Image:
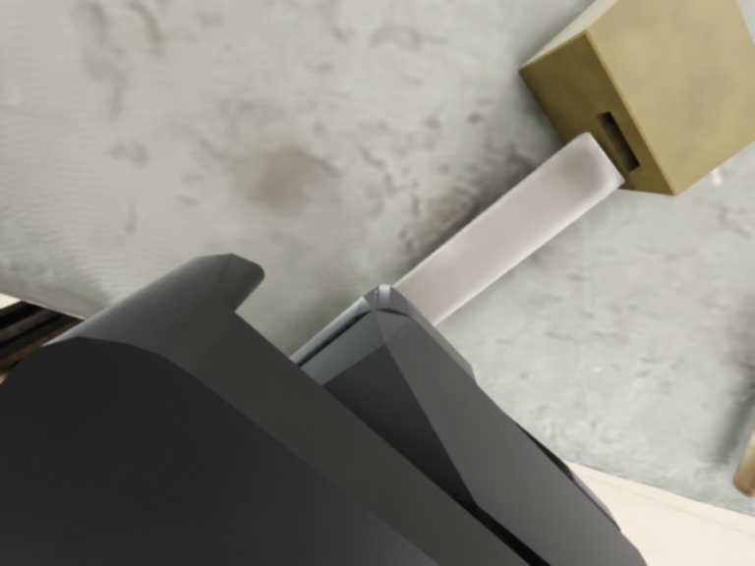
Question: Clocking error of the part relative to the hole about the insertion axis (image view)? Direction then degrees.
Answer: CCW 8 deg

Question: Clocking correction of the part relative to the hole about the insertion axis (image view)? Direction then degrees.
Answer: CW 8 deg

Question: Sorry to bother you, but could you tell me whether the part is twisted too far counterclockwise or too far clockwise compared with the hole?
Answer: Counterclockwise

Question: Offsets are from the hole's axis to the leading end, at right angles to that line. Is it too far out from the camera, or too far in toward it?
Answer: Too far out from the camera, 8.0 mm.

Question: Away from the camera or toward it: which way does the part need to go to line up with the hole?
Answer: toward

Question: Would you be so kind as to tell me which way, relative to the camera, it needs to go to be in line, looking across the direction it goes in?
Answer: Toward the camera

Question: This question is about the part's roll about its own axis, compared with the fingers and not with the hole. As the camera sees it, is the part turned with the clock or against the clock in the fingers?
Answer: against

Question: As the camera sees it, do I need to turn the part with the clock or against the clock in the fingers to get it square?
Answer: with

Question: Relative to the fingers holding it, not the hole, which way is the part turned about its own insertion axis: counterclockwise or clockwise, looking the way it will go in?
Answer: Counterclockwise

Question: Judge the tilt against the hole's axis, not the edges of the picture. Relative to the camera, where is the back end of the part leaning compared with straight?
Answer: Away from the camera

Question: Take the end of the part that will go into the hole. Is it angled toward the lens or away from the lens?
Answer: Toward the lens
